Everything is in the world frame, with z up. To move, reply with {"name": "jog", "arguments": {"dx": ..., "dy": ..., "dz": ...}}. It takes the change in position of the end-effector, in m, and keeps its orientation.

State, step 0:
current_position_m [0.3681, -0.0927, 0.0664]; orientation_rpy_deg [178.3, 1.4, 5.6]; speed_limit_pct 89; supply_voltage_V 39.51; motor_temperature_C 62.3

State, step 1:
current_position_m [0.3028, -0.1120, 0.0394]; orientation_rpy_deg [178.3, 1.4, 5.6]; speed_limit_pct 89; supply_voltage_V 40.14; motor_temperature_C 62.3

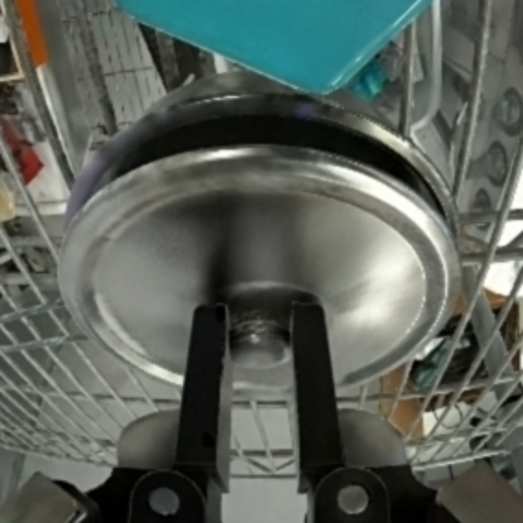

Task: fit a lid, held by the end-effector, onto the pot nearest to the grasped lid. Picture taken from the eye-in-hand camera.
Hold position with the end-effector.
{"name": "jog", "arguments": {"dx": 0.0000, "dy": 0.0000, "dz": 0.0000}}

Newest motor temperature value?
62.3 C
